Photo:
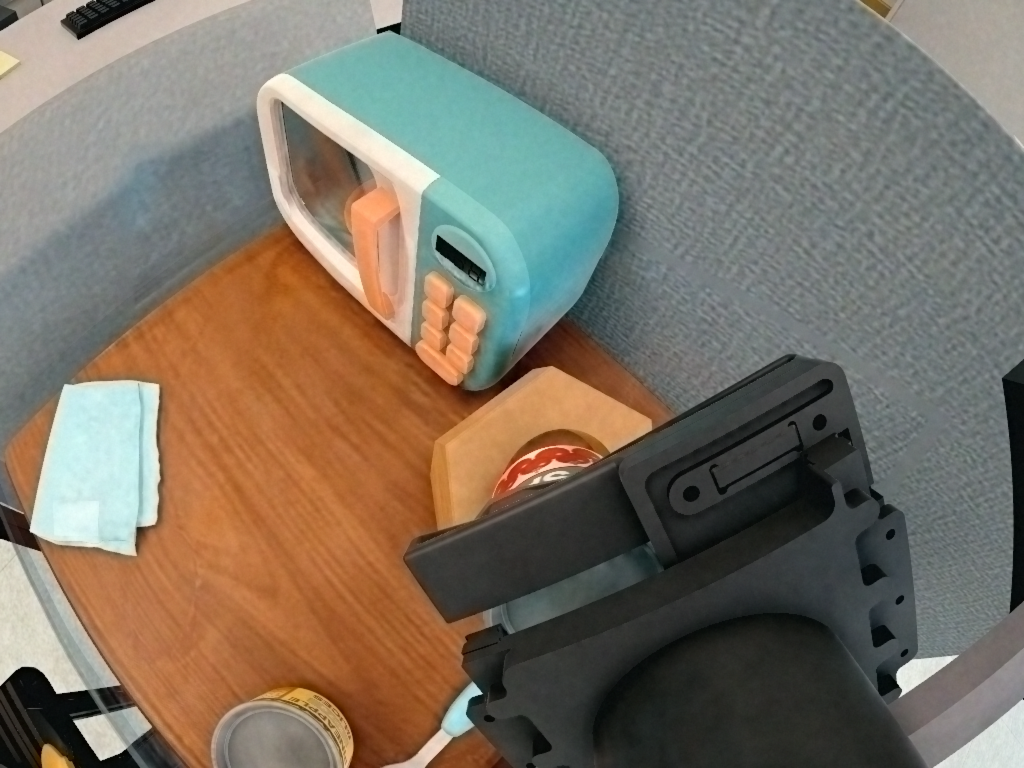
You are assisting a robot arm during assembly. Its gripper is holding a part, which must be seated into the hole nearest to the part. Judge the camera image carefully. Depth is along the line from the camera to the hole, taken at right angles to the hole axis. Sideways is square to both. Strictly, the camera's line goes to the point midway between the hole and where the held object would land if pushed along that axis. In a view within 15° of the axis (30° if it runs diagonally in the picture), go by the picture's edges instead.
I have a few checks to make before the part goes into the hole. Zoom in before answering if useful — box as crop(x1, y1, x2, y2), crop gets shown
crop(390, 320, 830, 760)
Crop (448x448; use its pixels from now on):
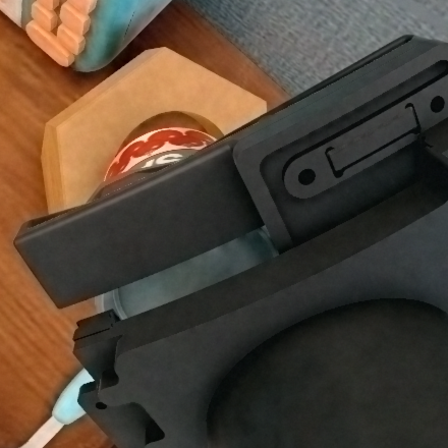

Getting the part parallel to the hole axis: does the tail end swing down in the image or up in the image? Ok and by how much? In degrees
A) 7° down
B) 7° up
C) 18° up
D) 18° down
C

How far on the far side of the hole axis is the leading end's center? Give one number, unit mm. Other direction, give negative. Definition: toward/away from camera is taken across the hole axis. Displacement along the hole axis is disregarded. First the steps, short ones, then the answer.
Leading end at (173, 195), hole at (176, 179)
Gap along the axis ≈ 15.4 mm
Pushed straight in, it lands at (160, 188)
Its miss has a component of 11.2 px closer to the camera
Scale that way ≈ 1.85 px/mm
Offset = 11.2 / 1.85 = 6.1 mm
Answer: -6.1

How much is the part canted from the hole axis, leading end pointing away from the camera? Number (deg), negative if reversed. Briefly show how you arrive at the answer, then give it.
Leading end at (173, 195)
50 mm back along its center line: (188, 249)
If it were straight, that would be at (230, 220)
The difference has a component of 22.3 px closer to the camera
At about 2.27 px/mm, that's 22.3 / 2.27 = 9.8 mm
Its tail end leans asin(9.8 / 50) = 11° that way, so its leading end points farther from the camera
Answer: 11
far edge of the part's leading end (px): (232, 223)
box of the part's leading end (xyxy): [102, 127, 243, 255]
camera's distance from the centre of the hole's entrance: 25.4 cm
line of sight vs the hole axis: 27°
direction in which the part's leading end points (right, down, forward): [-0.02, -0.16, 0.99]
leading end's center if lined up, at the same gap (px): (190, 185)
